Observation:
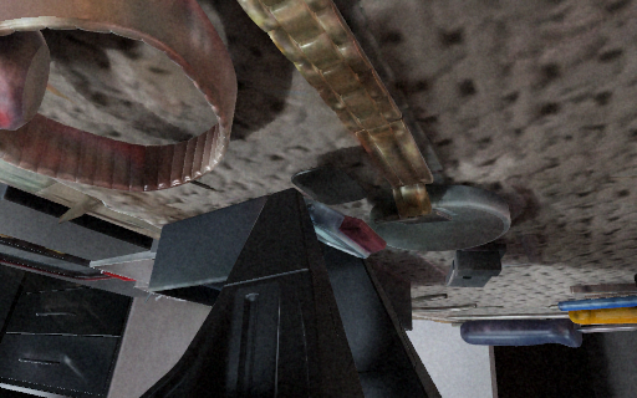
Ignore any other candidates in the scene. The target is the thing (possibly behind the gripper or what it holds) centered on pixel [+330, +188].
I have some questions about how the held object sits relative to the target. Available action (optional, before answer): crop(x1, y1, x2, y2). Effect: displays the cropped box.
crop(270, 110, 430, 270)
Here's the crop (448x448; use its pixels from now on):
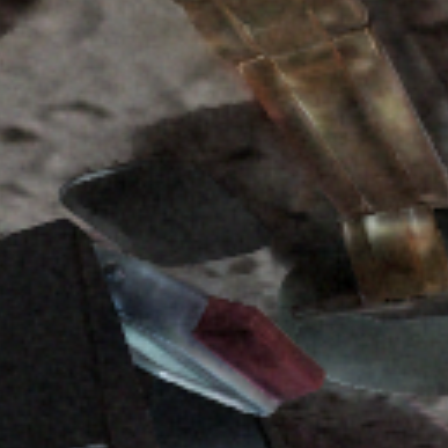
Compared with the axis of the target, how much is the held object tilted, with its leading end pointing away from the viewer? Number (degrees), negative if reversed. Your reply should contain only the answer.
-12
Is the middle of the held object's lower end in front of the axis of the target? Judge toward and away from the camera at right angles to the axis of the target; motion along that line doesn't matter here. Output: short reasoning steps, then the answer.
Leading end at [171, 298], target at [169, 220]
Gap along the axis ≈ 14.8 mm
Pushed straight on, it lands at [175, 194]
Its miss has a component of 26.0 px toward the viewer
Scale that way ≈ 3.41 px/mm
Offset = 26.0 / 3.41 = 7.6 mm
Final answer: yes
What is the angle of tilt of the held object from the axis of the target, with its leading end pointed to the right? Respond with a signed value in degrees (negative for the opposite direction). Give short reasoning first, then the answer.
Leading end at [171, 298]
10 mm back along its center line: [135, 369]
If it were straight, that would be at [168, 373]
The difference has a component of 32.8 px to the left
At about 8.13 px/mm, that's 32.8 / 8.13 = 4.0 mm
Its rear end leans asin(4.0 / 10) = 24° that way, so its leading end points to the right
Final answer: 24
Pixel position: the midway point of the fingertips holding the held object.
[141, 299]
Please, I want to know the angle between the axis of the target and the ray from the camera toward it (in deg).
63°
